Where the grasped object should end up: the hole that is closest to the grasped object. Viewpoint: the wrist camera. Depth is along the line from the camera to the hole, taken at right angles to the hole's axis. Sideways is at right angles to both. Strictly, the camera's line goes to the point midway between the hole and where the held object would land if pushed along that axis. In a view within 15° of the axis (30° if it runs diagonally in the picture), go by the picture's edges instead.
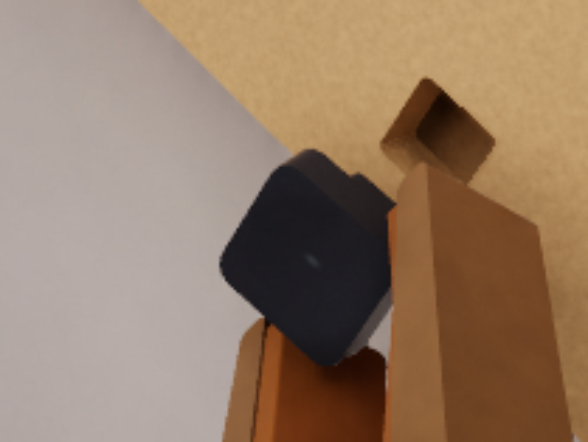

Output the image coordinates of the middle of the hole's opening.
(436, 144)
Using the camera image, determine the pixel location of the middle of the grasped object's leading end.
(368, 227)
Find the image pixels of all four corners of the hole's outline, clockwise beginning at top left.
(425, 72), (497, 140), (446, 215), (377, 147)
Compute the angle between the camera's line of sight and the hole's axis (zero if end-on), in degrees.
35°
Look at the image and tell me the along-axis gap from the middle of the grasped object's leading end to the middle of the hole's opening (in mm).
11.5 mm
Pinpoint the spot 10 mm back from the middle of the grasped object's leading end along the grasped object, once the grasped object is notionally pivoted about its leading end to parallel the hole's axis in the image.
(306, 255)
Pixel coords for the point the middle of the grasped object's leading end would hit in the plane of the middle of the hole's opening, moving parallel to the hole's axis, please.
(430, 198)
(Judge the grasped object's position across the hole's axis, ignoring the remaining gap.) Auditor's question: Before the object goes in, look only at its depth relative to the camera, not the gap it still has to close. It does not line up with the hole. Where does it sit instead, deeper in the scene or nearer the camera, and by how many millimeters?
Deeper in the scene, 3.4 mm
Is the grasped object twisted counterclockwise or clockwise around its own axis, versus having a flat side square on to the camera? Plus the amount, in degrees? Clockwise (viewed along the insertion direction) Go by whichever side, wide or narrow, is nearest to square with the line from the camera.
counterclockwise, 21°
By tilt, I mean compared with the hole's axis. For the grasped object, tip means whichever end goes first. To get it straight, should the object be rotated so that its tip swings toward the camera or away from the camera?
Toward the camera
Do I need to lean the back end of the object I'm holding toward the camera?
No.
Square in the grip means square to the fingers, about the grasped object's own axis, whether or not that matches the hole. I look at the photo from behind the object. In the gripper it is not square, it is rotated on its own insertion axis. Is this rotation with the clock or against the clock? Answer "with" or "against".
against
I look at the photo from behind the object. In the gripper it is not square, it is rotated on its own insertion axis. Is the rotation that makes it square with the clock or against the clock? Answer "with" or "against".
with
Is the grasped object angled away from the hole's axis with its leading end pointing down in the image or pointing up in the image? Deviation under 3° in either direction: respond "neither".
up
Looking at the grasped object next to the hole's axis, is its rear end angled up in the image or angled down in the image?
down
